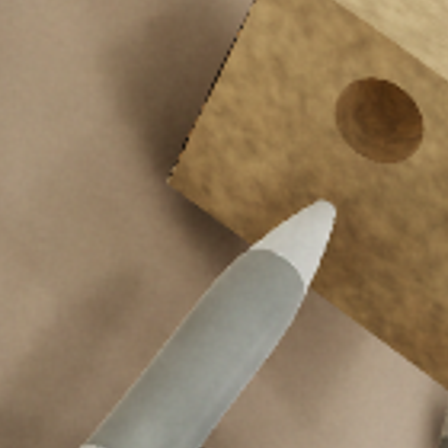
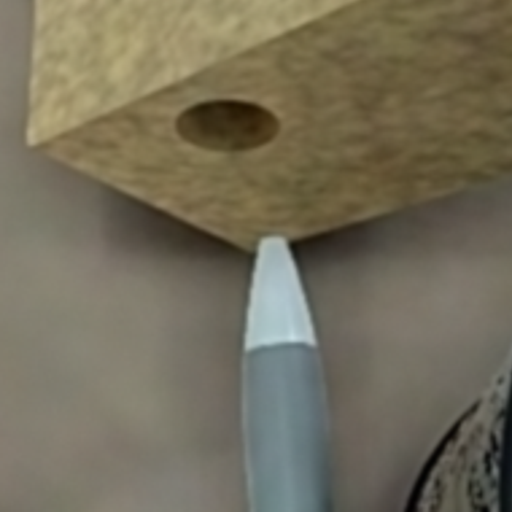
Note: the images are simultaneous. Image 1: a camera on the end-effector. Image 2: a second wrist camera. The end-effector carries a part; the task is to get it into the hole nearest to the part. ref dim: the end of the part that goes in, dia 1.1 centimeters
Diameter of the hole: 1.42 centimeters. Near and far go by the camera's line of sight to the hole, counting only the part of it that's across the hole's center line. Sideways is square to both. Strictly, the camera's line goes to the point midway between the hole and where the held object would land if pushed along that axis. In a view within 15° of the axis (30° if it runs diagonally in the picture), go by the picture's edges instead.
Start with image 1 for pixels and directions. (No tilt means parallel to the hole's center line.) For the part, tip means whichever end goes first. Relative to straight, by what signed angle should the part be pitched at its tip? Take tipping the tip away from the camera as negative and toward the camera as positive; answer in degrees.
-5°

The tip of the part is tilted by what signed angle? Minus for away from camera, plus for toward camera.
+5°

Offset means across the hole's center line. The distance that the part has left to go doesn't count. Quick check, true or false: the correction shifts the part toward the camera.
True

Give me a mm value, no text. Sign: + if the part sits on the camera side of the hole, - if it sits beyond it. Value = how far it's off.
-7
